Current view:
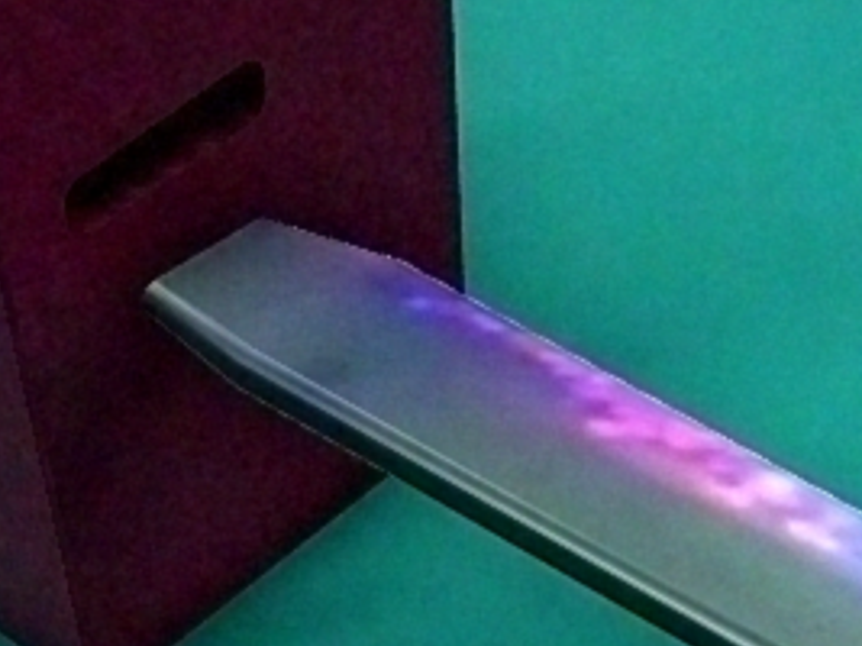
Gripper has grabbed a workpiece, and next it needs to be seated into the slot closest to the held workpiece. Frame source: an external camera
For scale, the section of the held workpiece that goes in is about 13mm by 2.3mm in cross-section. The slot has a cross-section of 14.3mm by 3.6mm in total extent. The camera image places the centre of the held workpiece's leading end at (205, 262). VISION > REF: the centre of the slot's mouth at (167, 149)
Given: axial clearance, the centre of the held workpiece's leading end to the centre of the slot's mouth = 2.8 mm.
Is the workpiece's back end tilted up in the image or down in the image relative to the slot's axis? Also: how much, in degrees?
down, 1°
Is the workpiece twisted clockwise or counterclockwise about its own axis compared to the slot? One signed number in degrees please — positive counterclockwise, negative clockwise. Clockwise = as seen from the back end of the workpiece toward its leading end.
-10
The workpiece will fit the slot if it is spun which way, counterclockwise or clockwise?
counterclockwise
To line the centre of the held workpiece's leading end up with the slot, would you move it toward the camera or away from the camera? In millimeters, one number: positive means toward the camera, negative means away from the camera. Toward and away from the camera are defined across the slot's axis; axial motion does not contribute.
4
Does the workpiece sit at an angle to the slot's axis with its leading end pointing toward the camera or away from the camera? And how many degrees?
toward, 6°
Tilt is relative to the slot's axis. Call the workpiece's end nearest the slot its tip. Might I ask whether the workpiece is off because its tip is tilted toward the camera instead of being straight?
Yes
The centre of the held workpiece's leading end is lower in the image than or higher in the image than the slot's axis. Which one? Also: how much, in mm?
lower, 4 mm
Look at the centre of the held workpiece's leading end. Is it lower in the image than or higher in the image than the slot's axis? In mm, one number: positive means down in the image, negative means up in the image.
4
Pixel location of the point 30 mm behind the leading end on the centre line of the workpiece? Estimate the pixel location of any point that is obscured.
(671, 522)
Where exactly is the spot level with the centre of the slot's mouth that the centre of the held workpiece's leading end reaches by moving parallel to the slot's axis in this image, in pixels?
(170, 243)
